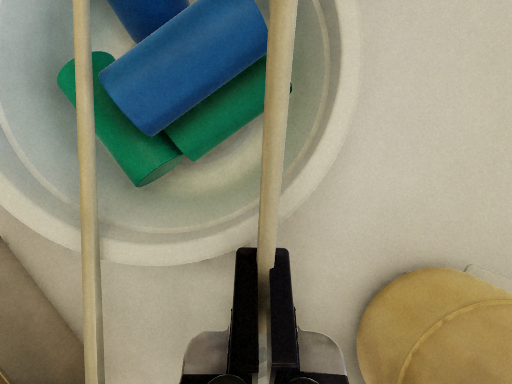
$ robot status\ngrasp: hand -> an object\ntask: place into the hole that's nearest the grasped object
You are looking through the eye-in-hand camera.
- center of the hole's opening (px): (260, 355)
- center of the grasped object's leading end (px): (260, 328)
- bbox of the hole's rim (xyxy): [249, 345, 272, 365]
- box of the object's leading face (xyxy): [253, 322, 268, 334]
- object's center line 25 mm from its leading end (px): (263, 285)
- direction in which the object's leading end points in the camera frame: [-0.03, 0.84, 0.54]
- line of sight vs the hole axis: 37 deg
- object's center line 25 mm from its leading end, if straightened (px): (263, 276)
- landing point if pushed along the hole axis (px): (259, 354)
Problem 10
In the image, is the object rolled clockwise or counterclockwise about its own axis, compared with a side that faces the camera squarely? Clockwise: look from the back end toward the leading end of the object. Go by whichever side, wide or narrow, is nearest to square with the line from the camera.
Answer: counterclockwise
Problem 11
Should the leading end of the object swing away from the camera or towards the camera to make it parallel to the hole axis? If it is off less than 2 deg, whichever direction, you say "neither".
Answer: towards
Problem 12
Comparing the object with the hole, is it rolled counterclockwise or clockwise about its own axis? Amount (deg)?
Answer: 21 deg clockwise
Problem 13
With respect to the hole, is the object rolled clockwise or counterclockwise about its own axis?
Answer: clockwise
